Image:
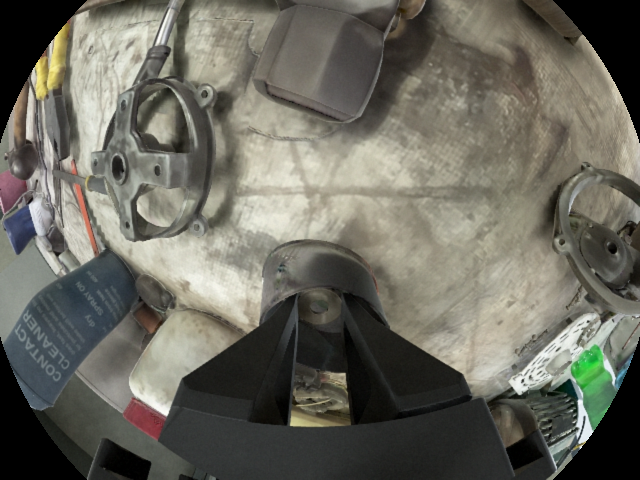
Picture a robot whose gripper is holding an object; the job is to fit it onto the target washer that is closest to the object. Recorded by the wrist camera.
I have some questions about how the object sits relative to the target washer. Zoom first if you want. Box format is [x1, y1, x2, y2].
[220, 210, 370, 360]
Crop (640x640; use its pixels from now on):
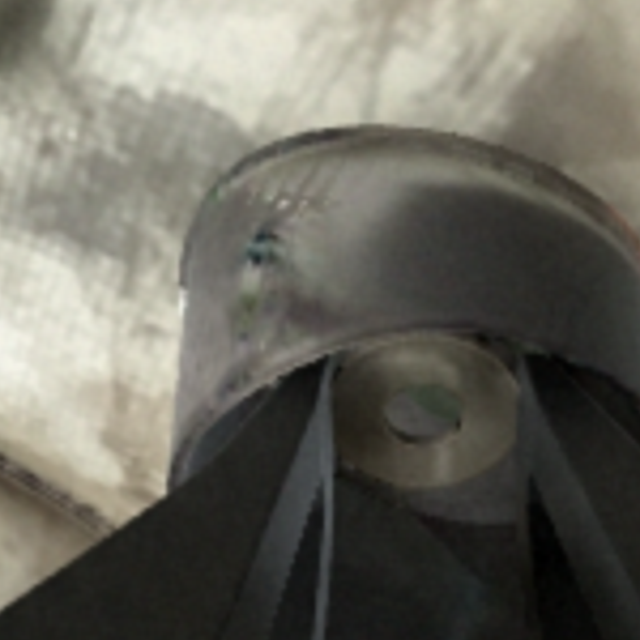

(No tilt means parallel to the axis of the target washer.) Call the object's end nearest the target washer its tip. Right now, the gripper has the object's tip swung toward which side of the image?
Left

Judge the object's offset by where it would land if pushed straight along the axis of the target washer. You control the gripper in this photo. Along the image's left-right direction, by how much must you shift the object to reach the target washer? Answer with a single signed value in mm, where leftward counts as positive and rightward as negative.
-6.2 mm

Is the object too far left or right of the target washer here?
left

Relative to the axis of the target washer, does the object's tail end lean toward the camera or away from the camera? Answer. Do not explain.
toward

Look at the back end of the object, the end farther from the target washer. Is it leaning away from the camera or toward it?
Toward it

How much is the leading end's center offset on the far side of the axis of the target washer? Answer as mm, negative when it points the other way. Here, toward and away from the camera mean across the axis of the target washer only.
-12.0
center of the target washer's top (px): (479, 365)
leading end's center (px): (423, 406)
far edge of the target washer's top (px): (466, 427)
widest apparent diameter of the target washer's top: 183 px
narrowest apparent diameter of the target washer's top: 132 px
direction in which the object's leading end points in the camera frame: [-0.02, -0.37, 0.93]
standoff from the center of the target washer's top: 21.4 mm
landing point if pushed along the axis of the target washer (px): (447, 295)
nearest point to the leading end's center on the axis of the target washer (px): (461, 478)
